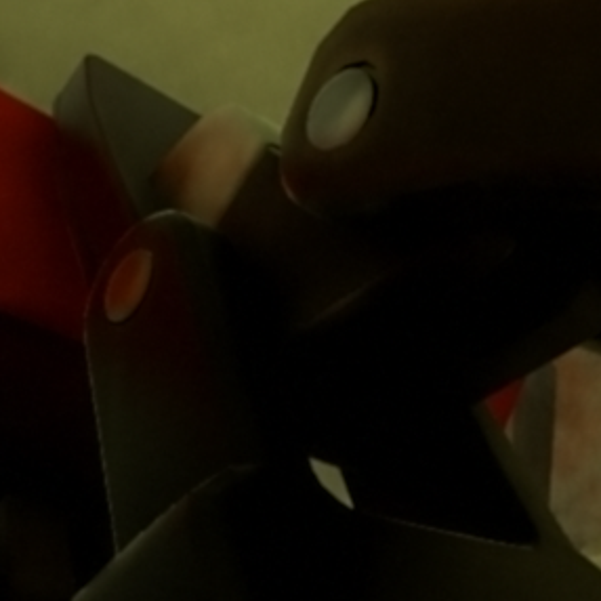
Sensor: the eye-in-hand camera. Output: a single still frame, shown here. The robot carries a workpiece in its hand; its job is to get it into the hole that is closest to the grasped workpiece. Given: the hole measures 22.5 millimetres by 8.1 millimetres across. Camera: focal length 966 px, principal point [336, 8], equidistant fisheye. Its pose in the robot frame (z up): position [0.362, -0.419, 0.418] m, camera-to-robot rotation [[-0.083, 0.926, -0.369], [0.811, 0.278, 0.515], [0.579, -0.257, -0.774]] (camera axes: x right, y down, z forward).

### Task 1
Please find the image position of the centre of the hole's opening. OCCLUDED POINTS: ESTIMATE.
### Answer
[532, 437]
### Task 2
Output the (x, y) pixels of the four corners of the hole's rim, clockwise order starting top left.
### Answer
[516, 360], [557, 360], [548, 516], [507, 510]
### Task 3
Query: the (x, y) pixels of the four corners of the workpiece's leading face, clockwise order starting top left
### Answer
[507, 353], [537, 362], [488, 479], [460, 466]
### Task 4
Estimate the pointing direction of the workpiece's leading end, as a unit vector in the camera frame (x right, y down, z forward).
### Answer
[0.71, 0.49, 0.51]
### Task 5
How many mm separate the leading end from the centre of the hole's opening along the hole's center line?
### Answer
3 mm
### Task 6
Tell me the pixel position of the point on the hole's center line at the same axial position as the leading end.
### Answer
[519, 437]
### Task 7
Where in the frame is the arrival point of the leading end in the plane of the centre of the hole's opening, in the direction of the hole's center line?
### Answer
[511, 415]
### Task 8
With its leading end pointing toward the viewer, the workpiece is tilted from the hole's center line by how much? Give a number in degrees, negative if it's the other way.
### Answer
-7
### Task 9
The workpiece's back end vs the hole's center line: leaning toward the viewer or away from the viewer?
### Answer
Toward
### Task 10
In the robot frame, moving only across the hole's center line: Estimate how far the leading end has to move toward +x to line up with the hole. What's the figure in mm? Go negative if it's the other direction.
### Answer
3
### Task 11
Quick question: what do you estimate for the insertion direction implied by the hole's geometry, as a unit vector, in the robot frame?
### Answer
[0.00, 1.00, 0.00]
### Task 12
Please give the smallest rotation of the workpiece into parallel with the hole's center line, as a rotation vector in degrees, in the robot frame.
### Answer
[6, 0, 12]
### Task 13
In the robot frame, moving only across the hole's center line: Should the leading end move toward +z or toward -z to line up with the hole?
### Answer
+z
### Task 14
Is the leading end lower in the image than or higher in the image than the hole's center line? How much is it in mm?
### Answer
Higher, 3 mm
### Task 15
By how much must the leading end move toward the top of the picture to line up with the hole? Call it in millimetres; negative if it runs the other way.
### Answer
-3
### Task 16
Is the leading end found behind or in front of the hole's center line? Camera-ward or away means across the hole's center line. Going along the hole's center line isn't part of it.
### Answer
Behind
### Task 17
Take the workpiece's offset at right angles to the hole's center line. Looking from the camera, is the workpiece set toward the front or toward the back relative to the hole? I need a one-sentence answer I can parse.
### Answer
It is set toward the back.
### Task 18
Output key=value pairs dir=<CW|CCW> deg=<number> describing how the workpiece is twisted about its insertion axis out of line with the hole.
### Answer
dir=CW deg=14
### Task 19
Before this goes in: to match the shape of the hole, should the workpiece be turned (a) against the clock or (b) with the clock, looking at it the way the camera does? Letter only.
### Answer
a
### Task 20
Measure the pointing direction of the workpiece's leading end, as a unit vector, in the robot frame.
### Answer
[0.21, 0.97, -0.11]
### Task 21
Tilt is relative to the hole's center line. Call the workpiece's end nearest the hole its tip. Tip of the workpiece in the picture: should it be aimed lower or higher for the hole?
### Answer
higher
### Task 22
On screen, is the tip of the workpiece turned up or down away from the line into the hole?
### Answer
down
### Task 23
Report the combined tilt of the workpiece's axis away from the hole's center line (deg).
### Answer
14°
